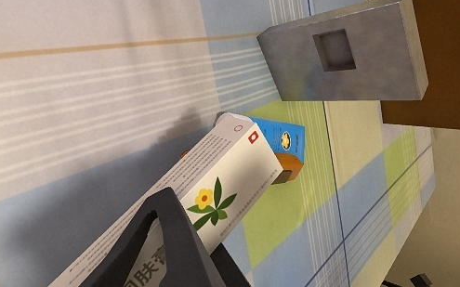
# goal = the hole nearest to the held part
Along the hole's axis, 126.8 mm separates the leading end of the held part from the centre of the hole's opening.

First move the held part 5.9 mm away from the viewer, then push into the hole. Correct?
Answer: No. Swing the held part's tail end 12 deg toward the viewer, pivoting on its leading end. Then make that move, and push it straight in.
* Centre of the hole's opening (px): (333, 51)
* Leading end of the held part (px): (254, 141)
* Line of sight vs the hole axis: 33 deg
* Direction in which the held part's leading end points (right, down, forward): [0.70, -0.61, 0.36]
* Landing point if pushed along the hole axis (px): (338, 47)
